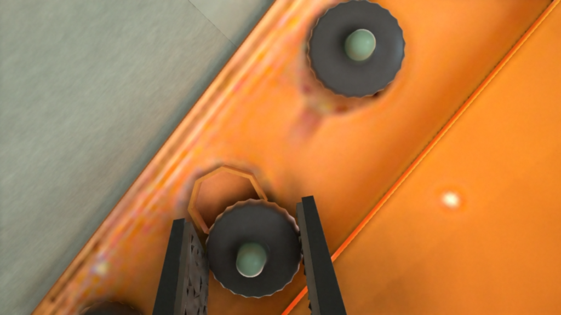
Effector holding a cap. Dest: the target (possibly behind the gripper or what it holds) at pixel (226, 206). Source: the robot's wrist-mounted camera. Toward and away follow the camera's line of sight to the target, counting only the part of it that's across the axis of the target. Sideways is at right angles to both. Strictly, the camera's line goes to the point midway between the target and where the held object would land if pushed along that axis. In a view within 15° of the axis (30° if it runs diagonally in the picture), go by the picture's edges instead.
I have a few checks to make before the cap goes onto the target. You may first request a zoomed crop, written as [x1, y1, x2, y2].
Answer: [160, 105, 370, 315]
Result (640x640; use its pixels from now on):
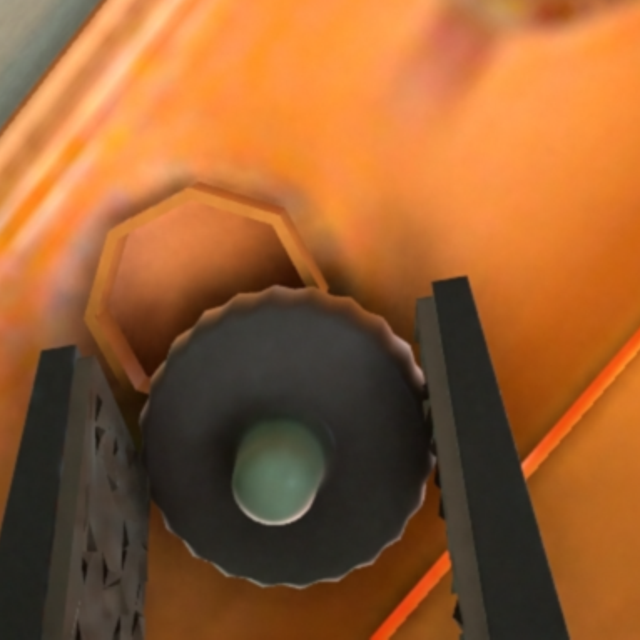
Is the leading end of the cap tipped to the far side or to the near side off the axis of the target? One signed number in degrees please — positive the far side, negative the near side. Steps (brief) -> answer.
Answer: If it were straight, the cap would be seen about 18° from end-on
It's seen about 17° from end-on
Its back end leans 18 - 17 = 1° to the near side, so its leading end points to the far side
So: 1
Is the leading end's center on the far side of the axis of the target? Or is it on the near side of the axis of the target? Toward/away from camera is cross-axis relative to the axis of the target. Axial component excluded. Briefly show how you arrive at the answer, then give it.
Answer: Leading end at [291, 425], target at [203, 308]
Gap along the axis ≈ 3.1 mm
Pushed straight on, it lands at [294, 418]
Its miss has a component of 55.4 px to the far side
Scale that way ≈ 7.72 px/mm
Offset = 55.4 / 7.72 = 7.2 mm
So: Far side
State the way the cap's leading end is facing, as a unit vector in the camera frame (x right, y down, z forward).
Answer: [0.03, -0.10, 0.99]
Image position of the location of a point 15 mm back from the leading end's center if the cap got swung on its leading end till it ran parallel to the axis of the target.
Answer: [278, 464]
